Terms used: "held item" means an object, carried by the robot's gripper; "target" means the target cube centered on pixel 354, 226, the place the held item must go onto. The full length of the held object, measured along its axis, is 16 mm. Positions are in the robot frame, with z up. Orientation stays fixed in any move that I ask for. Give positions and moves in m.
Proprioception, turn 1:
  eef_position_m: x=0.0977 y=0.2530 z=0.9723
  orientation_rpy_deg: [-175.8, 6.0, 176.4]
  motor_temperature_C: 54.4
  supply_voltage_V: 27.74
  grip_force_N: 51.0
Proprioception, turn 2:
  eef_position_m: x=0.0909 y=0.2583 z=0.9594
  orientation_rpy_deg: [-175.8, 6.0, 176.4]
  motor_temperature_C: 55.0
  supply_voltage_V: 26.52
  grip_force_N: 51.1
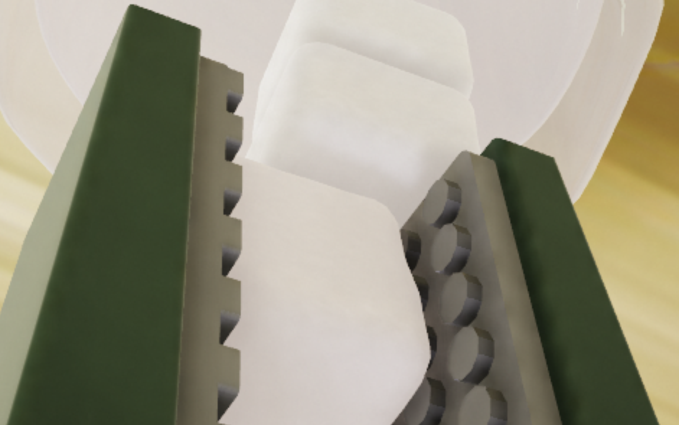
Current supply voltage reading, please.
26.52 V
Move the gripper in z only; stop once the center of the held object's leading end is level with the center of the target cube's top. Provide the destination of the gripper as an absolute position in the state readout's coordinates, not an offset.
x=0.0909 y=0.2583 z=0.9556
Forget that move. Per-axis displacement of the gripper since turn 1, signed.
x=-0.0068 y=0.0053 z=-0.0129
